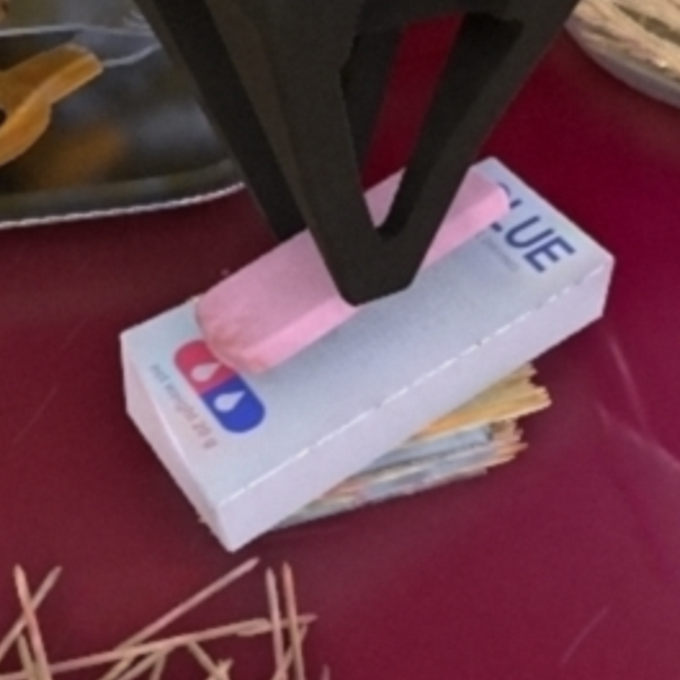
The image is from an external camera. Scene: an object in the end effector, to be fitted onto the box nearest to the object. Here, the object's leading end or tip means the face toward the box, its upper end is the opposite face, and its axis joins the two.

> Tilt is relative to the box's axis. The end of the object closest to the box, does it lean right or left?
It leans right.
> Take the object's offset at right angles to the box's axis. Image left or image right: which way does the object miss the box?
Image left
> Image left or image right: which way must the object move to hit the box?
Image right
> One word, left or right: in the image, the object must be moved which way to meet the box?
right
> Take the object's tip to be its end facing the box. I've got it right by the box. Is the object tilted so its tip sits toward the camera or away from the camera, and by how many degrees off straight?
Tip toward the camera, 8°
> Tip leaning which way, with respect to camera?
Toward the camera.
